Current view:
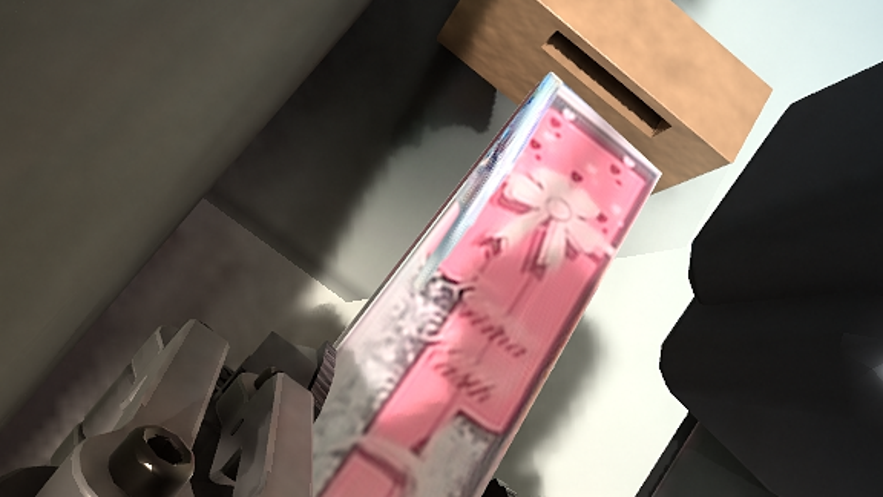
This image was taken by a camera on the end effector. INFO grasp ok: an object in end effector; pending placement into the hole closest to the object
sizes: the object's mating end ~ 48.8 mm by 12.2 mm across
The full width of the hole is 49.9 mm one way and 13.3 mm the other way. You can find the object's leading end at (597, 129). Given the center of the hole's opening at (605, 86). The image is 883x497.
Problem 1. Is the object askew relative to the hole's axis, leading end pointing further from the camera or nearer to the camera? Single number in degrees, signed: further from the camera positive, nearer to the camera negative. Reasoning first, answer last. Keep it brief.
If it were straight, the object would be seen about 58° from end-on
It's seen about 47° from end-on
Its rear end leans 58 - 47 = 11° nearer to the camera, so its leading end points further from the camera
Answer: 11
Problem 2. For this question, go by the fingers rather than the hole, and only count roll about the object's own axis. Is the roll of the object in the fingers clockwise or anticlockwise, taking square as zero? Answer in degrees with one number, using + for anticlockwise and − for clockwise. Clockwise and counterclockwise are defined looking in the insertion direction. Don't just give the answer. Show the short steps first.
Across its leading end, its midline runs from (542, 79) to (651, 179)
Square in the fingers, that would run from (540, 80) to (652, 178)
So it's rolled about 2° clockwise
Answer: -2
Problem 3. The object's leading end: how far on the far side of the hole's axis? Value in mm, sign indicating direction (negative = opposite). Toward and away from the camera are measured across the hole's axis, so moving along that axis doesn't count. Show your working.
Leading end at (597, 129), hole at (605, 86)
Gap along the axis ≈ 17.4 mm
Pushed straight in, it lands at (622, 91)
Its miss has a component of 3.7 px nearer to the camera
Scale that way ≈ 1.83 px/mm
Offset = 3.7 / 1.83 = 2.0 mm
Answer: -2.0
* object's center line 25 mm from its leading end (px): (563, 181)
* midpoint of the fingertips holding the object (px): (394, 428)
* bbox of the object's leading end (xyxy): [532, 69, 663, 185]
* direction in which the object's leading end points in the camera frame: [0.53, -0.69, 0.49]
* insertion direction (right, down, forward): [0.54, -0.77, 0.33]
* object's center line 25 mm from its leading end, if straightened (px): (559, 188)
